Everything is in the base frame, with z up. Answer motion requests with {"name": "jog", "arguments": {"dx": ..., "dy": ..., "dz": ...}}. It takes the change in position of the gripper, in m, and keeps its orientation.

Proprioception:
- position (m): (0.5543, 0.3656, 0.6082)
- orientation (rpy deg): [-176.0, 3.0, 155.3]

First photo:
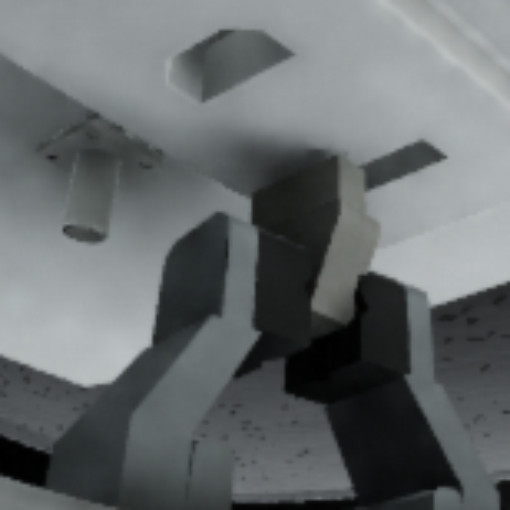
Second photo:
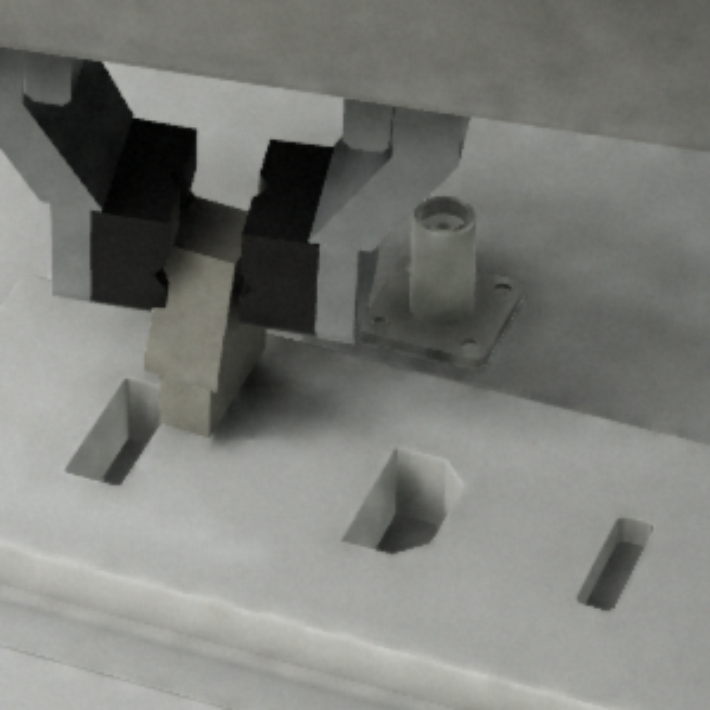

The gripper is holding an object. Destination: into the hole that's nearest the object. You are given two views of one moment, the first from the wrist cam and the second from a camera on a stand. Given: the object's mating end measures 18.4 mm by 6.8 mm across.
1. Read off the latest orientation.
[-176.0, 3.0, 155.3]
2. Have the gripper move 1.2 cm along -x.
{"name": "jog", "arguments": {"dx": -0.0120, "dy": 0.0000, "dz": 0.0000}}
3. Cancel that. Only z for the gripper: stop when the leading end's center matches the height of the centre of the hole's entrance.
{"name": "jog", "arguments": {"dx": 0.0000, "dy": 0.0000, "dz": -0.0021}}
